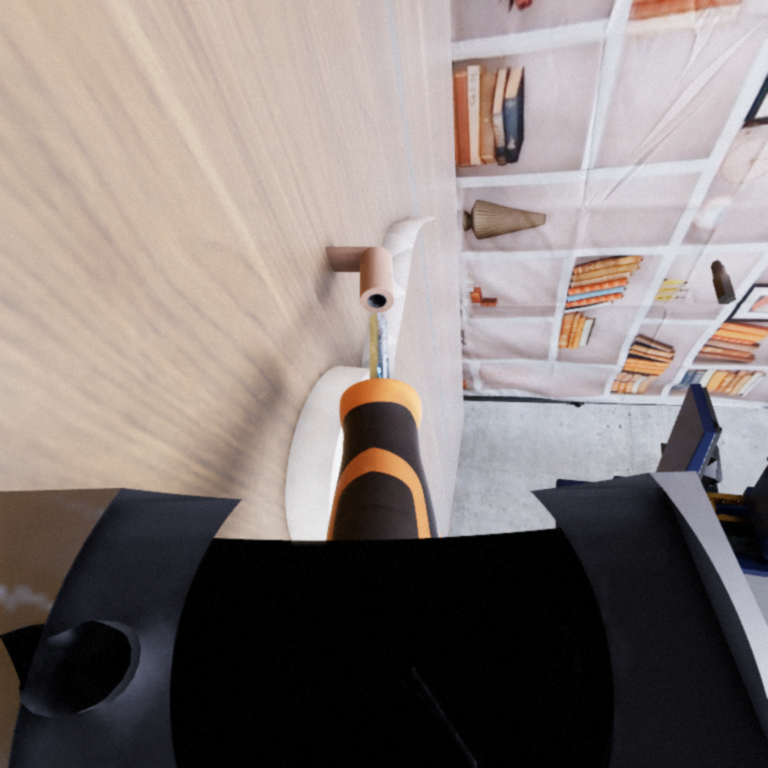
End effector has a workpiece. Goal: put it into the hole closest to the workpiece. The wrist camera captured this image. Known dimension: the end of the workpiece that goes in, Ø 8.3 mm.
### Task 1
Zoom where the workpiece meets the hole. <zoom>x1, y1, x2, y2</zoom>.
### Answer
<zoom>310, 280, 430, 400</zoom>
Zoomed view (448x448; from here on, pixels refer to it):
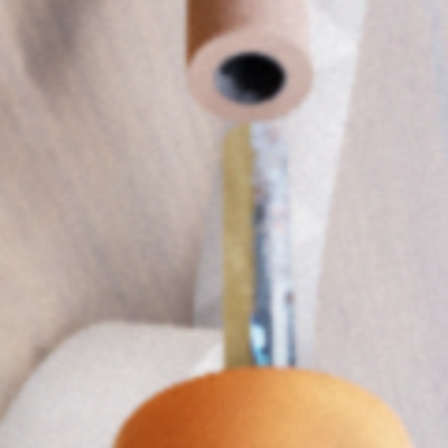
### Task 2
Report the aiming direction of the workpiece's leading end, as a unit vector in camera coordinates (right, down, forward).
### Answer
[-0.03, -0.78, 0.63]
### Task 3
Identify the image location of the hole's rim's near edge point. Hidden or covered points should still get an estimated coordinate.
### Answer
(249, 53)
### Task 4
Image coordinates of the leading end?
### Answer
(254, 146)
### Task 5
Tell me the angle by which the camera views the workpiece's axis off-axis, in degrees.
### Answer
42°
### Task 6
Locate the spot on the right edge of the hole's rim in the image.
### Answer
(284, 77)
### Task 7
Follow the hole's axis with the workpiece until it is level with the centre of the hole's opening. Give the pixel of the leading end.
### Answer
(252, 81)
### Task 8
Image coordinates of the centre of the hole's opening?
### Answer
(250, 78)
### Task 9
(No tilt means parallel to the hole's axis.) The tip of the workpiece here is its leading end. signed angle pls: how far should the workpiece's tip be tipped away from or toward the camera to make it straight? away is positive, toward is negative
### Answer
-5°
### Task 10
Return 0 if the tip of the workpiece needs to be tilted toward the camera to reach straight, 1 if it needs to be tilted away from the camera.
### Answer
0
